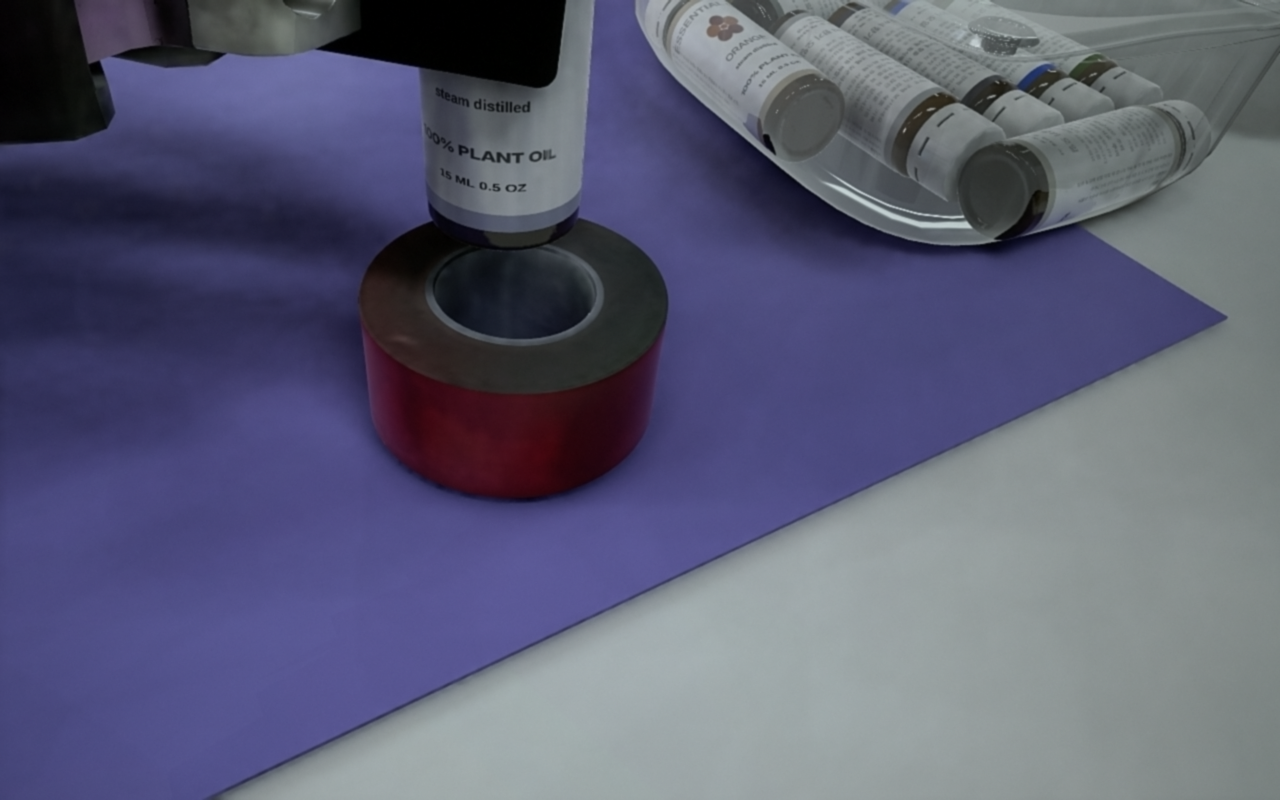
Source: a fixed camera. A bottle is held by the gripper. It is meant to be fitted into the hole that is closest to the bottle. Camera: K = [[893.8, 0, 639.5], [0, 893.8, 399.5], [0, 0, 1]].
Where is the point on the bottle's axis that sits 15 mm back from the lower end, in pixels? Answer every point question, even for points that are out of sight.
x=504, y=124
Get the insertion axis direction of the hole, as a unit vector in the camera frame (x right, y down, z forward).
[-0.10, 0.73, 0.68]
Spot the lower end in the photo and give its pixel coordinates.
x=504, y=213
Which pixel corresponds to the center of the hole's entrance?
x=514, y=288
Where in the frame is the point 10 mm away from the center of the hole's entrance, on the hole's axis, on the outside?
x=515, y=238
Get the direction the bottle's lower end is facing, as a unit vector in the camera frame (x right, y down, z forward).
[-0.11, 0.73, 0.67]
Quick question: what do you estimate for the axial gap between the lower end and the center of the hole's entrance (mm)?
14.5 mm
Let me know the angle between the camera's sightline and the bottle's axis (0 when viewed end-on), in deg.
59°
